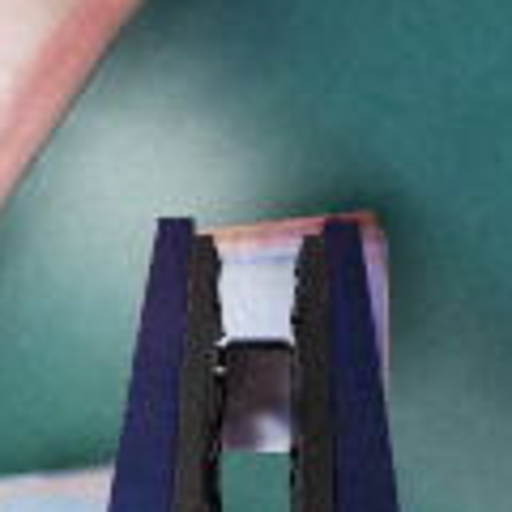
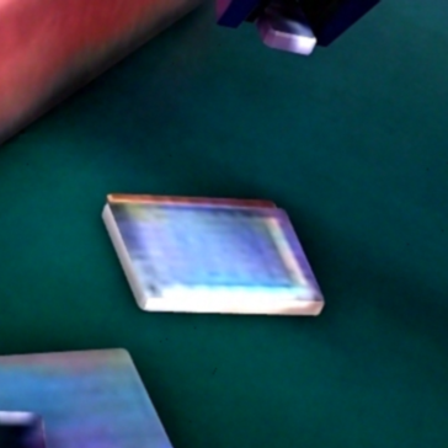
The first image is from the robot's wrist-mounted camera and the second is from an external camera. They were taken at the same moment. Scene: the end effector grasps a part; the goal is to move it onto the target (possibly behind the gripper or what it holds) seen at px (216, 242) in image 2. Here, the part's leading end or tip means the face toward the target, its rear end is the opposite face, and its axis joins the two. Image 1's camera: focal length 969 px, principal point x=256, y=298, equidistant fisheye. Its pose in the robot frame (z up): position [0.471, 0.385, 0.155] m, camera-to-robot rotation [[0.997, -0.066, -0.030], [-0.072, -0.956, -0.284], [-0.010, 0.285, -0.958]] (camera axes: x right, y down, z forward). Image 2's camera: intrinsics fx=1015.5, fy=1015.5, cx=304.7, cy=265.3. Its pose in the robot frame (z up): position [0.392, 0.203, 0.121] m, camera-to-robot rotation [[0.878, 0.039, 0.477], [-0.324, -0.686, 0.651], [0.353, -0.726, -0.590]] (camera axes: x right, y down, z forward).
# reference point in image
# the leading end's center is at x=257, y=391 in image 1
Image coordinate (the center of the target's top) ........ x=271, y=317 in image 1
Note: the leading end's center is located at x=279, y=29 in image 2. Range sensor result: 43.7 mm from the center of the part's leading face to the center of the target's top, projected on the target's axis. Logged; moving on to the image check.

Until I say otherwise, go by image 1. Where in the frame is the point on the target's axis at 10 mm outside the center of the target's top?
x=272, y=336

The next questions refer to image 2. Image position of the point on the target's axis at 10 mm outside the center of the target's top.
x=233, y=202

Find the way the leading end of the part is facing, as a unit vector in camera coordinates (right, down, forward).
[-0.36, 0.72, 0.59]

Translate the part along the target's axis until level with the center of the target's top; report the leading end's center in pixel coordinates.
x=202, y=225

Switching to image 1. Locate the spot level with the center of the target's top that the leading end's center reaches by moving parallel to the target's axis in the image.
x=260, y=290

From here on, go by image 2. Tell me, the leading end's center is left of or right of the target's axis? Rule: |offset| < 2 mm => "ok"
Left

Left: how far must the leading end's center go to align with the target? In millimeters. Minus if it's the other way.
-3.7

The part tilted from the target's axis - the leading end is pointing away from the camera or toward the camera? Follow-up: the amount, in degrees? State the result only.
Away, 0.4°

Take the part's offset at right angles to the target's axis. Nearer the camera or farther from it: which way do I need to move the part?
Nearer the camera.

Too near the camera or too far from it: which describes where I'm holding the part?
Too far from it.

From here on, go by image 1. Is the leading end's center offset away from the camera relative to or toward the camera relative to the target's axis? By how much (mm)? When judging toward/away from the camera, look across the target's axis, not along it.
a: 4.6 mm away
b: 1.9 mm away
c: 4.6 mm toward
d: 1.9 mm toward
c

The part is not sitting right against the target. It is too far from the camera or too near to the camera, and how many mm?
Too near to the camera, by 4.6 mm.
